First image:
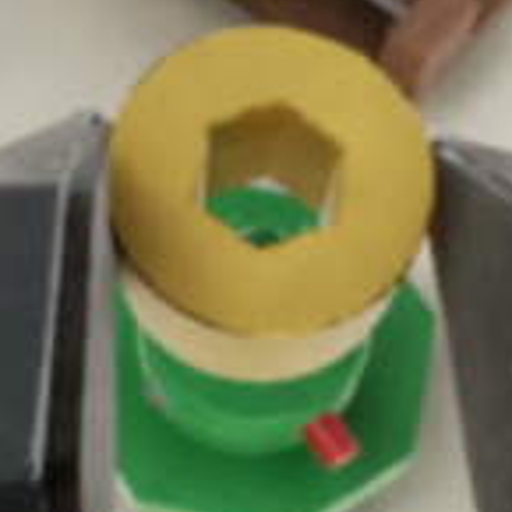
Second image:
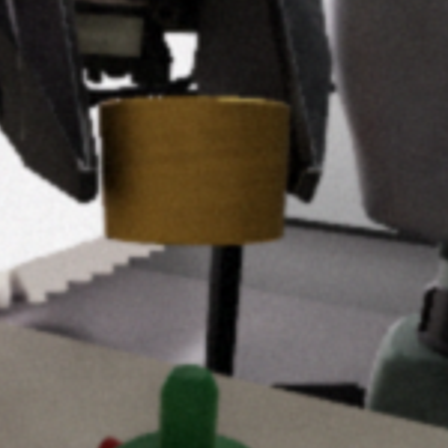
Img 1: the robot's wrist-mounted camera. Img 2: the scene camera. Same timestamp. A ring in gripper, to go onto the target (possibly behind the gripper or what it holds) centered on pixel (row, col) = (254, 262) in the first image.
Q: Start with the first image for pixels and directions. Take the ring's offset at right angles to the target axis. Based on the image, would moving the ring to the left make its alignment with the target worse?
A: Yes

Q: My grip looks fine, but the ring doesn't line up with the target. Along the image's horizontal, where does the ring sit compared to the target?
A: To the left of it.

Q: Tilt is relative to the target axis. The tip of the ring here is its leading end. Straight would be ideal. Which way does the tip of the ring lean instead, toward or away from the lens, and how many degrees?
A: Away from the lens, 7°

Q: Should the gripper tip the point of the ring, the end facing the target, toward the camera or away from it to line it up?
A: Toward the camera

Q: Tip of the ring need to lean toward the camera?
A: Yes

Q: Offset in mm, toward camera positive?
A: 7.3 mm
